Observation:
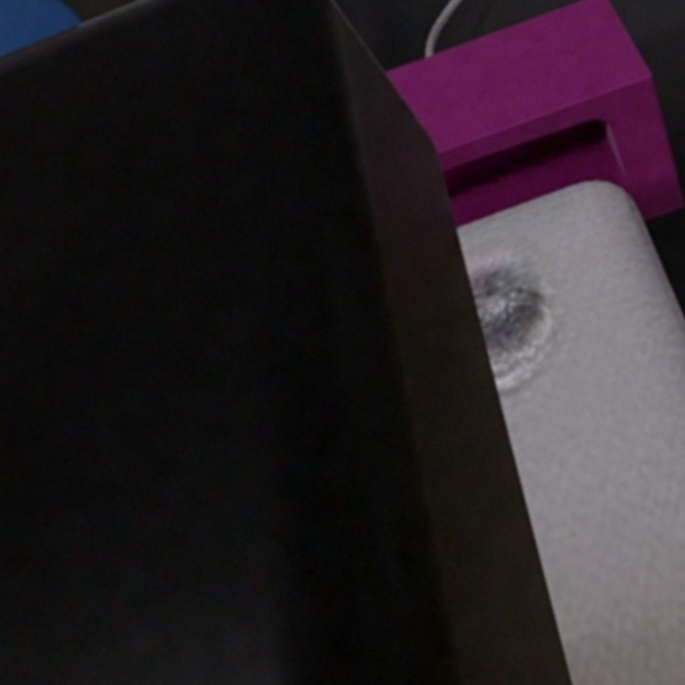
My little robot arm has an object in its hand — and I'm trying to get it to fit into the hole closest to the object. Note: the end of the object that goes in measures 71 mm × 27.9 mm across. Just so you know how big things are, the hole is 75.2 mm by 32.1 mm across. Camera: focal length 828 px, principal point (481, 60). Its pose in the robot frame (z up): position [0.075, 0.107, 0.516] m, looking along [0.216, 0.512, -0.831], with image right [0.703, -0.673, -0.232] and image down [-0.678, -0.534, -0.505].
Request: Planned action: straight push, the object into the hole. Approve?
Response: No. Swing the object's rear end 5° nearer to the camera, pivoting on its leading end. Move the object 3.3 mm to the right and 15.7 mm further from the camera. Then slide it straight in.
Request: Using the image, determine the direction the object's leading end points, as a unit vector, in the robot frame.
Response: [0.46, 0.84, -0.30]
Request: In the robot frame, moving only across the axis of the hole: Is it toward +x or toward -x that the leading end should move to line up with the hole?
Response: -x
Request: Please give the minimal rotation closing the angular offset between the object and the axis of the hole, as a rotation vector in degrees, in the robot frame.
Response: [-4, 3, 1]
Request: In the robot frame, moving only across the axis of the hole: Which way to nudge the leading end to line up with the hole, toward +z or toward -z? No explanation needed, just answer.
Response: -z
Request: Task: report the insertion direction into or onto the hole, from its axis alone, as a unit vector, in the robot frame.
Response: [0.44, 0.81, -0.38]
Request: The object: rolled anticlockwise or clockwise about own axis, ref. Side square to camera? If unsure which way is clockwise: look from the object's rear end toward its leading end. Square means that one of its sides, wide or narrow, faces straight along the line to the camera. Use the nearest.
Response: Anticlockwise
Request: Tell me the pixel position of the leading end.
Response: (497, 242)
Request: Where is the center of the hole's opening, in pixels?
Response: (498, 195)
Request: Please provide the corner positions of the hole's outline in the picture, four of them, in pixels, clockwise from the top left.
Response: (358, 200), (606, 112), (629, 189), (399, 271)
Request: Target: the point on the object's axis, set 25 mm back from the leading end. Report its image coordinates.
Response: (517, 327)
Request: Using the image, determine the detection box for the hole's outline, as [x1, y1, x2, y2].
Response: [358, 112, 629, 271]
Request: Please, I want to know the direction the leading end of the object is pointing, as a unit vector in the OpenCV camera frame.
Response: [-0.17, -0.61, 0.78]
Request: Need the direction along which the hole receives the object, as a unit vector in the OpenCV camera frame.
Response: [-0.15, -0.54, 0.83]
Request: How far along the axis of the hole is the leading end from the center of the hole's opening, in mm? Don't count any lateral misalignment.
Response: 33.1 mm
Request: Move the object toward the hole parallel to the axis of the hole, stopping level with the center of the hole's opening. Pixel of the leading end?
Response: (477, 158)
